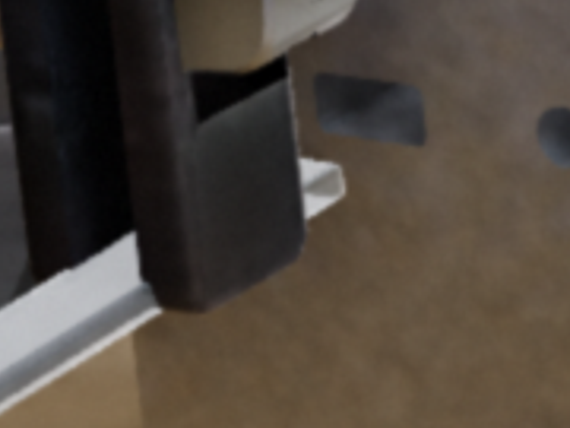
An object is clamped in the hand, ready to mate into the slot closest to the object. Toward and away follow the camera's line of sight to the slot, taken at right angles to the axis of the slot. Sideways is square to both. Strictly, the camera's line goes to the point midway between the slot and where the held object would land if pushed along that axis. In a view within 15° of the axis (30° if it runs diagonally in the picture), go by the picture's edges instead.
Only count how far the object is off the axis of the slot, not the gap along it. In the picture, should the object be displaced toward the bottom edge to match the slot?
No

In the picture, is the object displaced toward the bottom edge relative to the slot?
Yes

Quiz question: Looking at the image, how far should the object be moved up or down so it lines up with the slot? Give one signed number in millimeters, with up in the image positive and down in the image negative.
+2.4 mm

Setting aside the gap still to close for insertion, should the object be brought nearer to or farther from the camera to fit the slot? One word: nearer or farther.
nearer

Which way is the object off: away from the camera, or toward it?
away

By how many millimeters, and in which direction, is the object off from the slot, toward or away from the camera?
3.6 mm away from the camera
